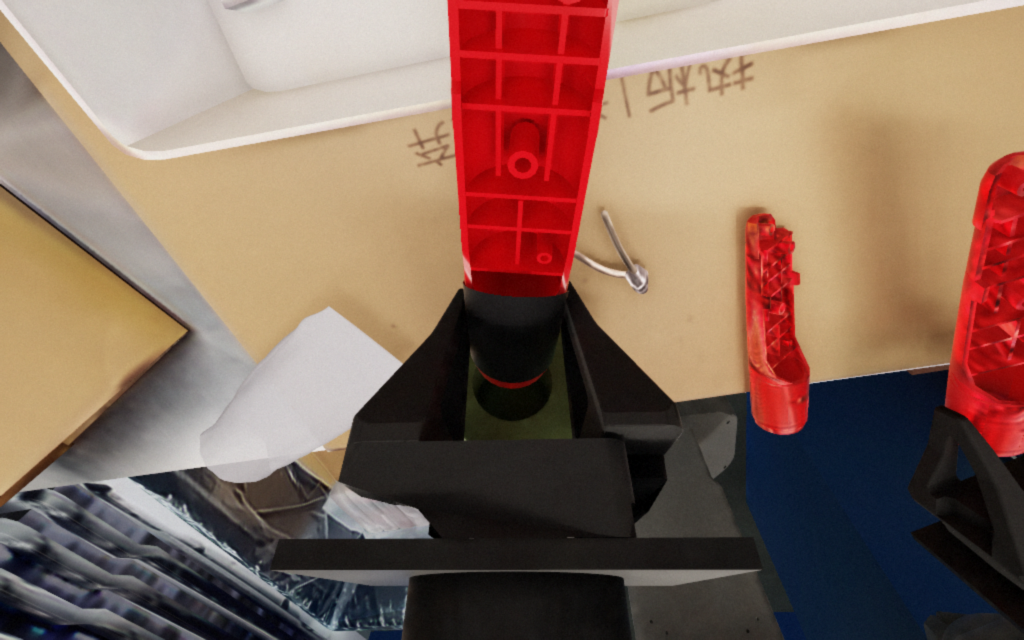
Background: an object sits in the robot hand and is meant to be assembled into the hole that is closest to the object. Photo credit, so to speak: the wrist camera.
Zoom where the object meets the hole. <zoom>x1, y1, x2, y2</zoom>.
<zoom>290, 20, 780, 510</zoom>
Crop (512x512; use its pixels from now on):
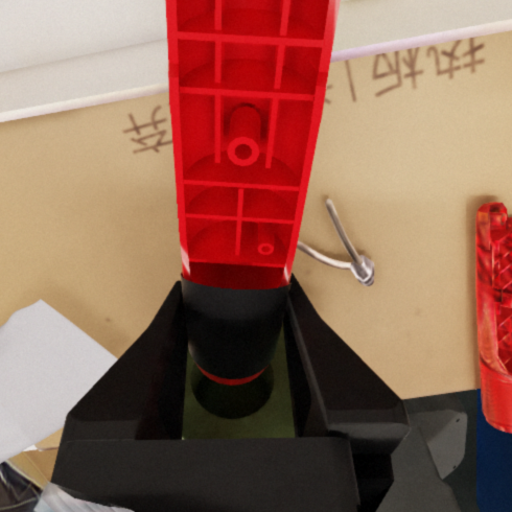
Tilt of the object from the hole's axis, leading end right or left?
left
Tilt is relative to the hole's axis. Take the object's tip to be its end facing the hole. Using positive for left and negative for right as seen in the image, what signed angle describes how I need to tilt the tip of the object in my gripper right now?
-2°
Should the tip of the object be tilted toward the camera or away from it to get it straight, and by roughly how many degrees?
Away from the camera, 6°
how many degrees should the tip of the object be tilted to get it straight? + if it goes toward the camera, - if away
-6°
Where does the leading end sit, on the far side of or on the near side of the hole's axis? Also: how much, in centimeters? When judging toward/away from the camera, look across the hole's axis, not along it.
0.64 cm to the far side
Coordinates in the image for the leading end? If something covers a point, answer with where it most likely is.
[231, 350]
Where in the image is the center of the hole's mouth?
[232, 377]
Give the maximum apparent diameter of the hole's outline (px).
83
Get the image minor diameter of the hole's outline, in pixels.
78
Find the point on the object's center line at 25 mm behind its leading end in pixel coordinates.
[233, 319]
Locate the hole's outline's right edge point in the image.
[274, 377]
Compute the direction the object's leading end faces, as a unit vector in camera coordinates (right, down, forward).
[-0.03, 0.59, 0.80]
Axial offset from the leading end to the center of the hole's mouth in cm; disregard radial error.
1.66 cm
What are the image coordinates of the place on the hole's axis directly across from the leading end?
[232, 363]
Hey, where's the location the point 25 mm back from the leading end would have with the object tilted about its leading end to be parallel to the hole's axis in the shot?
[231, 324]
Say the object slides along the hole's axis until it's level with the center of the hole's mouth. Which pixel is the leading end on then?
[231, 365]
